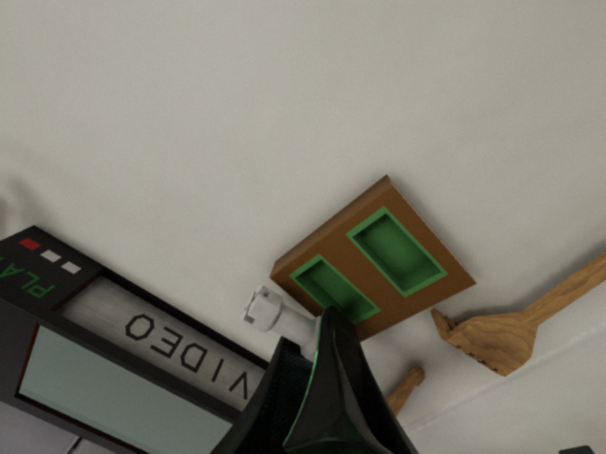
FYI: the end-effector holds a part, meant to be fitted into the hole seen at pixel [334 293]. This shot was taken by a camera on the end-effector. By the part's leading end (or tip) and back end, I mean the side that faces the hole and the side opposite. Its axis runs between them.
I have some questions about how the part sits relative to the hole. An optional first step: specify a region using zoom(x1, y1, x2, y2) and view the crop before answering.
zoom(160, 190, 400, 430)
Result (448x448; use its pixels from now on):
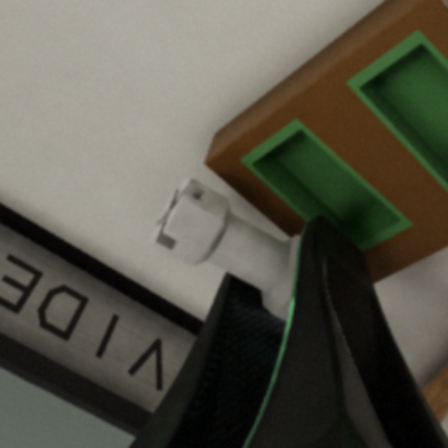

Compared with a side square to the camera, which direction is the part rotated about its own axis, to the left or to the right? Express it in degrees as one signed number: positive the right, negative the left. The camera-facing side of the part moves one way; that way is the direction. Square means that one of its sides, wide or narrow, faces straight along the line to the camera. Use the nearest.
+23

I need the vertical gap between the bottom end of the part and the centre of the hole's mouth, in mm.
12.5 mm

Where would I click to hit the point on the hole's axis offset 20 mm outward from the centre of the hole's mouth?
[323, 241]

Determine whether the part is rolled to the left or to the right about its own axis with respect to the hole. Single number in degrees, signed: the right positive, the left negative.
-13

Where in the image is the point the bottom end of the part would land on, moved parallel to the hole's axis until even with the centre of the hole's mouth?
[252, 190]

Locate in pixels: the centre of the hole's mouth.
[325, 193]

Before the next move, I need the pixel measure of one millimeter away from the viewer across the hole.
2.4

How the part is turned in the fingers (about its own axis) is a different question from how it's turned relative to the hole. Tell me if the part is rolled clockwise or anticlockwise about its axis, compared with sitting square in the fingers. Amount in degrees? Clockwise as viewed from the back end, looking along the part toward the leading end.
Anticlockwise, 15°

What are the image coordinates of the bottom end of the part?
[245, 218]

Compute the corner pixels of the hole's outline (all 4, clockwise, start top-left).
[248, 166], [303, 127], [401, 220], [345, 251]

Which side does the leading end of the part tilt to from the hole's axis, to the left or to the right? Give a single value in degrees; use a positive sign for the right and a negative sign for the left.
-1

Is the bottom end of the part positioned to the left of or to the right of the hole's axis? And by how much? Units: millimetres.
Left, 23.3 mm

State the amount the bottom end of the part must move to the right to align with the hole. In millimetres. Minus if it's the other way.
+23.3

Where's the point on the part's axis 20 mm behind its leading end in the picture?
[233, 273]

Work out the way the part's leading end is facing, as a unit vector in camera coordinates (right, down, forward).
[0.12, -0.48, 0.87]

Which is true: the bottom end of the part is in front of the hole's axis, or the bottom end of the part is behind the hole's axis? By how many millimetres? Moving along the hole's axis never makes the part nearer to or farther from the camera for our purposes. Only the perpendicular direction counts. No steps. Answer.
Behind, 3.4 mm

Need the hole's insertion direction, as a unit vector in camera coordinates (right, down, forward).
[0.13, -0.47, 0.87]
